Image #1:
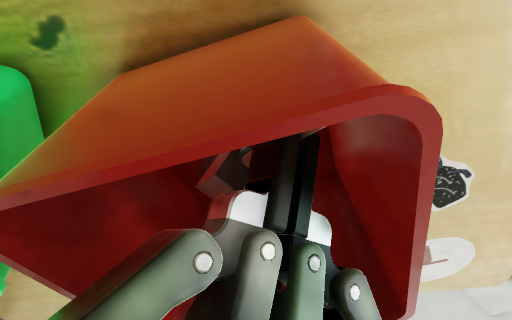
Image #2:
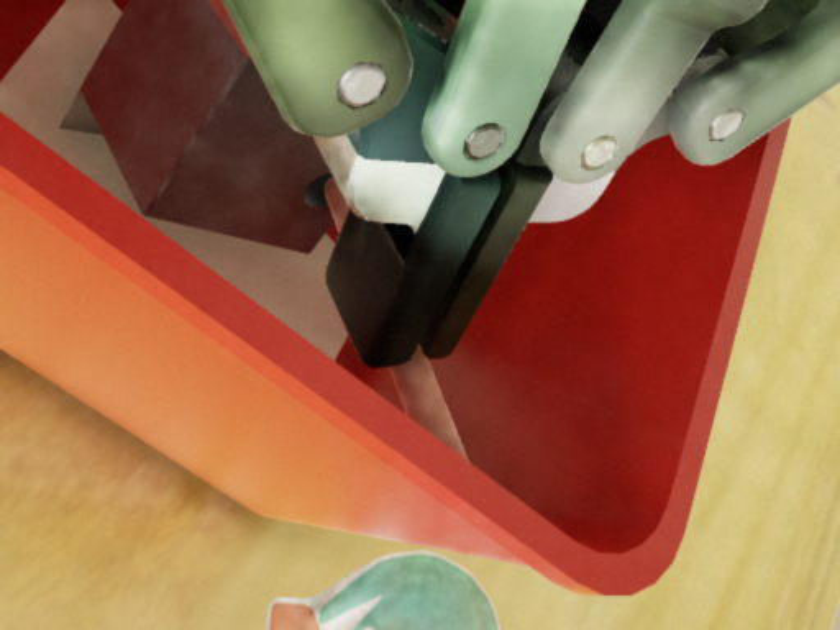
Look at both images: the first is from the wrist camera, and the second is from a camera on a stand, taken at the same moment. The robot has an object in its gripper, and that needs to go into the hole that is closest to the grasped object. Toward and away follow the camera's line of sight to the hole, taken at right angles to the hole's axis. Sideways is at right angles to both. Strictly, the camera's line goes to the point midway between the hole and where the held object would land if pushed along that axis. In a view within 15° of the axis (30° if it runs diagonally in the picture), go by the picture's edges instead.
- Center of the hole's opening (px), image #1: (246, 155)
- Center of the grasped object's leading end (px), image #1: (246, 161)
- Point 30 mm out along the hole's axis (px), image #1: (278, 135)
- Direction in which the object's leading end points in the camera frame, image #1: [-0.55, 0.31, 0.77]
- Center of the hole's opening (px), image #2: (324, 190)
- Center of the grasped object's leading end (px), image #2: (337, 181)
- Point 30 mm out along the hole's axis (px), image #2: (404, 308)
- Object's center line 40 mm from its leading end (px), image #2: (412, 372)
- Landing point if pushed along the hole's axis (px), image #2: (332, 173)
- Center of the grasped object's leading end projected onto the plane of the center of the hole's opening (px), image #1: (244, 162)
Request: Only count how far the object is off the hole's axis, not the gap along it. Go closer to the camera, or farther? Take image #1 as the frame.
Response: Farther.
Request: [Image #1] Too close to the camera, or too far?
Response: Too close.
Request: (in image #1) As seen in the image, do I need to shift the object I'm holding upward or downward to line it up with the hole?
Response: upward
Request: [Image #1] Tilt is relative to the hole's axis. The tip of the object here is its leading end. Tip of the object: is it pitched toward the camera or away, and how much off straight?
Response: Toward, 11°
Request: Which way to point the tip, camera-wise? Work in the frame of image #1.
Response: Away from the camera.
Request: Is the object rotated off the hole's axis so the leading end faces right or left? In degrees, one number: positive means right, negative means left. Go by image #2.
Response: 11
